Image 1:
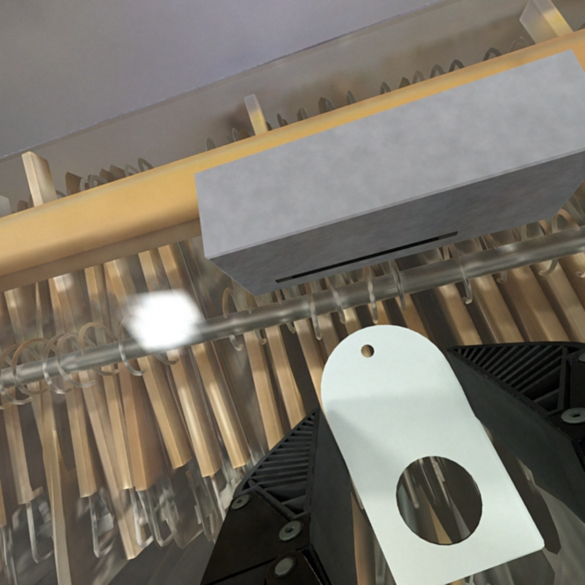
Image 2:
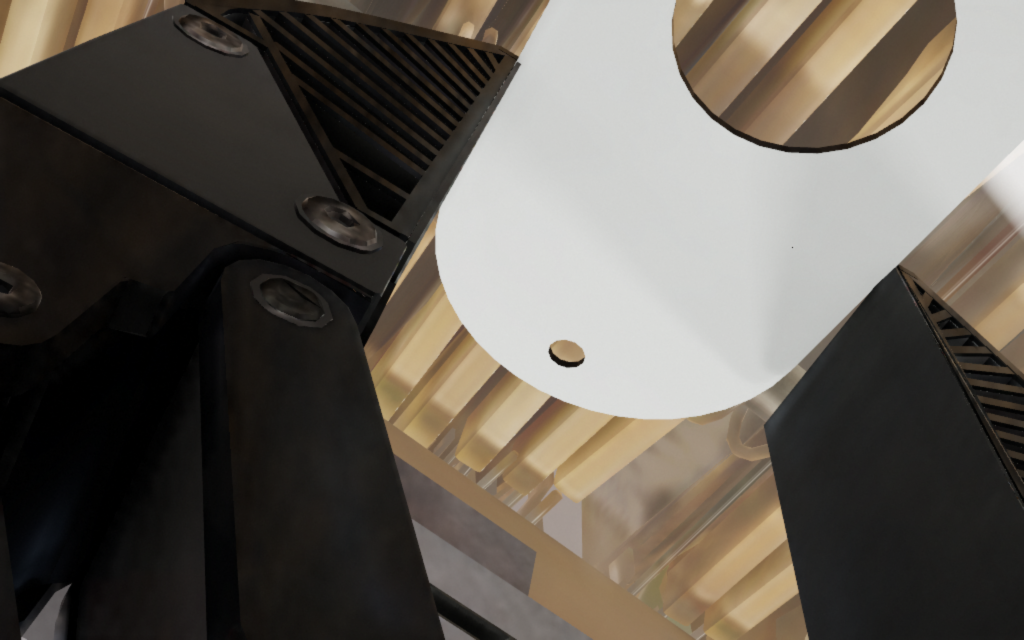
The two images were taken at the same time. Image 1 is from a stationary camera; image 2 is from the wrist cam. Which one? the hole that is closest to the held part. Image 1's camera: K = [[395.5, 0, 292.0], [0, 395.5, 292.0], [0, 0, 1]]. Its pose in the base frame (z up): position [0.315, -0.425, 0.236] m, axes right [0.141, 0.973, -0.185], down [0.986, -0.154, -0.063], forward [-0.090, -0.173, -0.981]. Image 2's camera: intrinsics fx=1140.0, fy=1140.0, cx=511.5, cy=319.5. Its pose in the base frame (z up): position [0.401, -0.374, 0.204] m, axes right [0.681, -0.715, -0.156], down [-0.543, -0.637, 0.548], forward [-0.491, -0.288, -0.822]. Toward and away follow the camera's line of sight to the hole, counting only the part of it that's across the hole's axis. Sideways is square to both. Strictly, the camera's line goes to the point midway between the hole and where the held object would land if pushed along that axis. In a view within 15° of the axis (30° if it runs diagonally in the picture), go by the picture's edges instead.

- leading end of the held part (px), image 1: x=358, y=330
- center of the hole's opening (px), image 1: x=363, y=258
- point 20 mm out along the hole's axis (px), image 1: x=377, y=313
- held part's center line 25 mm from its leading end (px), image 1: x=386, y=390
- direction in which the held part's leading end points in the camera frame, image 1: [-0.38, -0.88, 0.30]
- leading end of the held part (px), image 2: x=540, y=387
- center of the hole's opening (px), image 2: x=358, y=549
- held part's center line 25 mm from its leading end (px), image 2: x=624, y=276
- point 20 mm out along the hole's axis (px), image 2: x=434, y=496
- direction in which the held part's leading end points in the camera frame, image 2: [-0.41, 0.60, 0.68]
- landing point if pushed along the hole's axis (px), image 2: x=468, y=439
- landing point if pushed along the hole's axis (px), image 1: x=347, y=286
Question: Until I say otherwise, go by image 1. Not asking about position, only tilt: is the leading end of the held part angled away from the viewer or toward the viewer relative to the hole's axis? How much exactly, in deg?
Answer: 3° toward
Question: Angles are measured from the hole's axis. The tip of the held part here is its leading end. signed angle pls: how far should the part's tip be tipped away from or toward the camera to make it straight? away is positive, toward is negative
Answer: +3°
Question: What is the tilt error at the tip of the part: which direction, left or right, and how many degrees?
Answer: Left, 11°
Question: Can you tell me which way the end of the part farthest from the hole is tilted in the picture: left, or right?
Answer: Right
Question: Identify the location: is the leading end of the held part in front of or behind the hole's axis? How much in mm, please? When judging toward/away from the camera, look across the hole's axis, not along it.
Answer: 26.6 mm behind
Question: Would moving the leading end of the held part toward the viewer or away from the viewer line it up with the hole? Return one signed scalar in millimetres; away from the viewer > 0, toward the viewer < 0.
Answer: -26.6
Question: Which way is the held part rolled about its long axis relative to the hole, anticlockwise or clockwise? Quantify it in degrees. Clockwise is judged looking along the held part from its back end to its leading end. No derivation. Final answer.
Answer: 0°
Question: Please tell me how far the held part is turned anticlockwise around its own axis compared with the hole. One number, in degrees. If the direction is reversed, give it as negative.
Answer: 0
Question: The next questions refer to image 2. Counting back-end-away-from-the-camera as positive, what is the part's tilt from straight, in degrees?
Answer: -2 degrees
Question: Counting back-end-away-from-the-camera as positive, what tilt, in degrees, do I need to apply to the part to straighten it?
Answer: 2 degrees
